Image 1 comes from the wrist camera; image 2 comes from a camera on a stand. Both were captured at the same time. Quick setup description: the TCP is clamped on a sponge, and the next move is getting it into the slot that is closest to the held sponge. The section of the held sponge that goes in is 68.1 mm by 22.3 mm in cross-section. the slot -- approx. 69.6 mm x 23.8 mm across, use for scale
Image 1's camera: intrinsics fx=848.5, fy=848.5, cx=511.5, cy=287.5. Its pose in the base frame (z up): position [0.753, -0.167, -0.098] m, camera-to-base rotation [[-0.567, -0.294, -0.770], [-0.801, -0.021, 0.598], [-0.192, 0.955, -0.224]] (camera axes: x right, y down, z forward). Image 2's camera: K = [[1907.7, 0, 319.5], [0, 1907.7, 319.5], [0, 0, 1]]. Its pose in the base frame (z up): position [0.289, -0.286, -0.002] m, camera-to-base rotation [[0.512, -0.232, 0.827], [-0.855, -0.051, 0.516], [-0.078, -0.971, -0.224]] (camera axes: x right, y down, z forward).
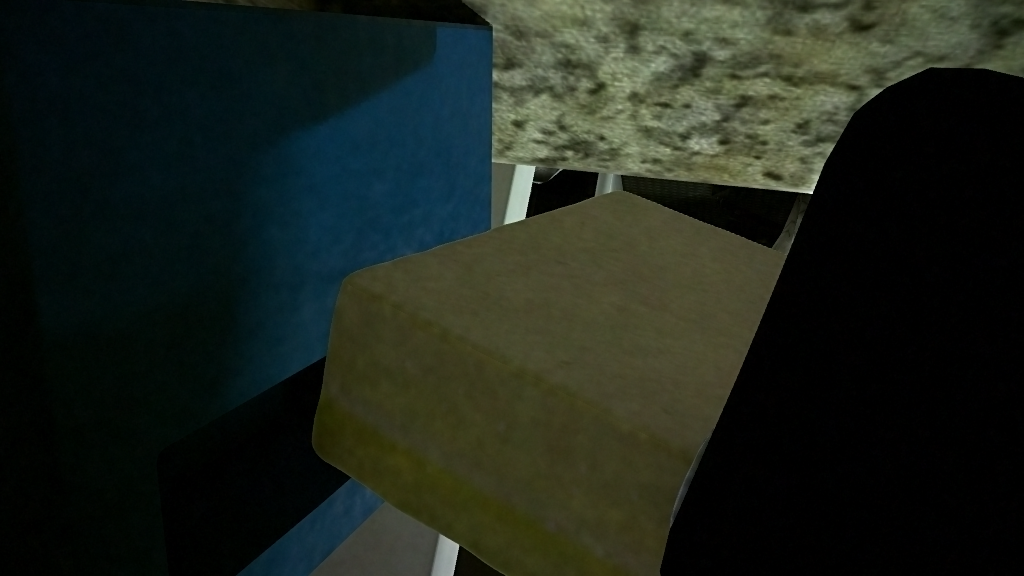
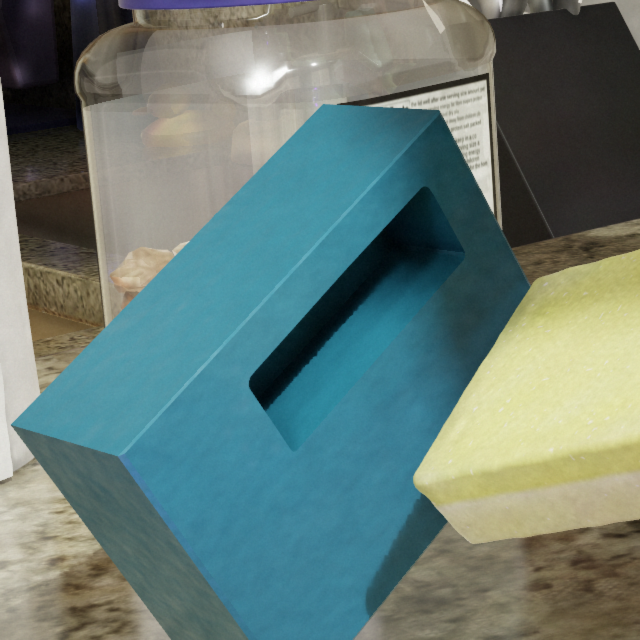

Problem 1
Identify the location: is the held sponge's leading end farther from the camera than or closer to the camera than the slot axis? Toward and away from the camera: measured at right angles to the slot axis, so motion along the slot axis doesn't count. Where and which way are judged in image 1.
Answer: closer
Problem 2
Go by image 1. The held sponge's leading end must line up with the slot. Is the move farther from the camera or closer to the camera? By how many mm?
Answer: farther, 12.5 mm
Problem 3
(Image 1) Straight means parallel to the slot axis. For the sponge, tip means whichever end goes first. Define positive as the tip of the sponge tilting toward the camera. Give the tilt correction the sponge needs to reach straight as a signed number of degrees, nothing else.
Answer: 3
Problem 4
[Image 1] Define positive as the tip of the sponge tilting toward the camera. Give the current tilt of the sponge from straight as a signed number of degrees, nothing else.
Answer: -3
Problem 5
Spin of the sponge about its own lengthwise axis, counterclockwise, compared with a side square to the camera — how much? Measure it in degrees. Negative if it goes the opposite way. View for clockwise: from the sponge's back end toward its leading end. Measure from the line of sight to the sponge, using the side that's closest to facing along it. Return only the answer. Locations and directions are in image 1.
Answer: 26
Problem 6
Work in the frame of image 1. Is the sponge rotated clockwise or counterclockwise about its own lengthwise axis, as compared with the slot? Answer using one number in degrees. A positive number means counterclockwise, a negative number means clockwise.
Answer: 1
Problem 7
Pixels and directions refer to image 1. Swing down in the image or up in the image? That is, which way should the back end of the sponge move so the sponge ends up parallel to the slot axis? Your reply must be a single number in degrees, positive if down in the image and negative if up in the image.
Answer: -18
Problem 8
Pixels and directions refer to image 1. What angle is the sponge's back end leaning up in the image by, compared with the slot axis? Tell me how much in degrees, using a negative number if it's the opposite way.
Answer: -18
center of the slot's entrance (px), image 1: (326, 429)
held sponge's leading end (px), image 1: (488, 291)
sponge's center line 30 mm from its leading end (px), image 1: (691, 392)
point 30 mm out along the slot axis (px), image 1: (504, 463)
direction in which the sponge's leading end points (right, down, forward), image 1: [-0.83, -0.40, 0.40]
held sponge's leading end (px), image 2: (500, 406)
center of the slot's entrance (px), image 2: (361, 315)
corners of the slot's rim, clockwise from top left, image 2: (426, 180), (467, 256), (293, 455), (245, 380)
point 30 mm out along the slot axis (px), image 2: (453, 331)
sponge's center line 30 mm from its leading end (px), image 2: (593, 384)
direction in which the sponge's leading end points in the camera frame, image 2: [-0.61, 0.19, 0.77]
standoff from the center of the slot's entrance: 28.2 mm
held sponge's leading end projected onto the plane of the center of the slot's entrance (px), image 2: (414, 388)
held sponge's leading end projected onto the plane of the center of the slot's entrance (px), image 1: (309, 270)
